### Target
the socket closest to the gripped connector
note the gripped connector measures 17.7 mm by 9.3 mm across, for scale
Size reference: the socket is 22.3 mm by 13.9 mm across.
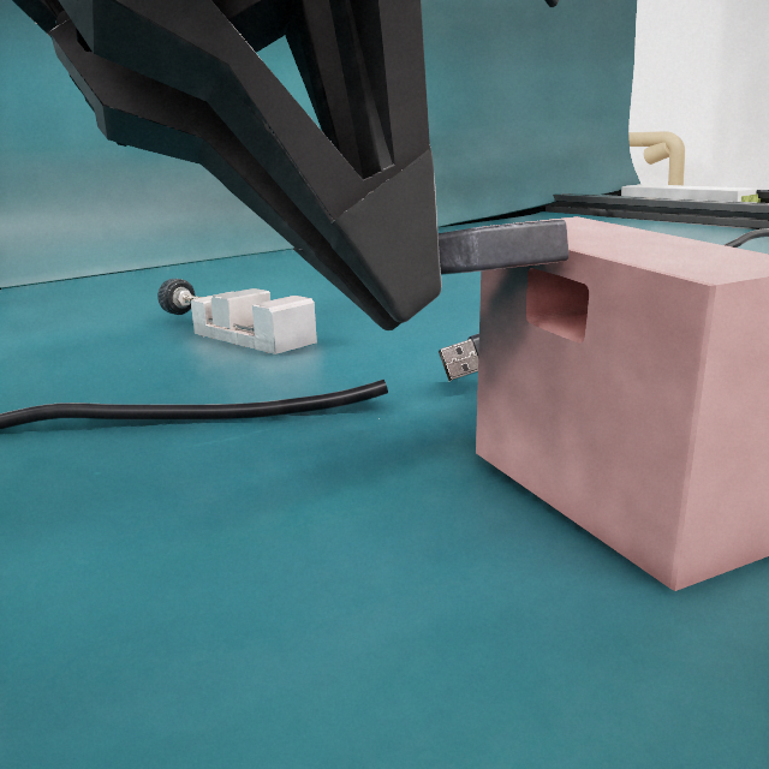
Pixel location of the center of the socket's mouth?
[555, 304]
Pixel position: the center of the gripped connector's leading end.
[547, 242]
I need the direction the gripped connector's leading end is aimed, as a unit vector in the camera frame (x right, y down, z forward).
[0.92, -0.15, 0.36]
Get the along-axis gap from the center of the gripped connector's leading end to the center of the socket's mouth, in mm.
1
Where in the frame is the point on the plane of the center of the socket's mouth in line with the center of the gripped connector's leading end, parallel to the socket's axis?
[552, 242]
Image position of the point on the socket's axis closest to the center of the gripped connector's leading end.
[550, 305]
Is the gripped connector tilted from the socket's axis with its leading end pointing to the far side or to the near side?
near side
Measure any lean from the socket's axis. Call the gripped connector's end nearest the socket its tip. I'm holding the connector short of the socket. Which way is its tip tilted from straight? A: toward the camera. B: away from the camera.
A
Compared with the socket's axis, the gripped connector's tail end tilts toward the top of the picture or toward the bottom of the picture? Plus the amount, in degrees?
0.9° up
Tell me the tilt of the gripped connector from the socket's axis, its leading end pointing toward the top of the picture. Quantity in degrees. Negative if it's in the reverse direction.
-0.9
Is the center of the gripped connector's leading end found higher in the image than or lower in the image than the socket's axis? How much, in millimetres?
14 mm higher
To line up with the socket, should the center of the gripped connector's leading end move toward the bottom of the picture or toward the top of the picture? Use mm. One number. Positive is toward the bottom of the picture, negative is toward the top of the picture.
+14
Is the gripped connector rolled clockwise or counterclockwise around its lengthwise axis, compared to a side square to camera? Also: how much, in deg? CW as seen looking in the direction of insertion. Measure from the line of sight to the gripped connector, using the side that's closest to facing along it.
1.8° counterclockwise
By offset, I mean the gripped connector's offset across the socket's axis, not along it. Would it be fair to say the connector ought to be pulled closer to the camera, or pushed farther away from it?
pushed
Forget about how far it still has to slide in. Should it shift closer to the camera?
No
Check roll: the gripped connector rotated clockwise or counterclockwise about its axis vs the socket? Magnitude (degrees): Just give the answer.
14.3° counterclockwise
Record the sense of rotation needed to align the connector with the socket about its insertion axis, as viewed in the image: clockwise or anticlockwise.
clockwise
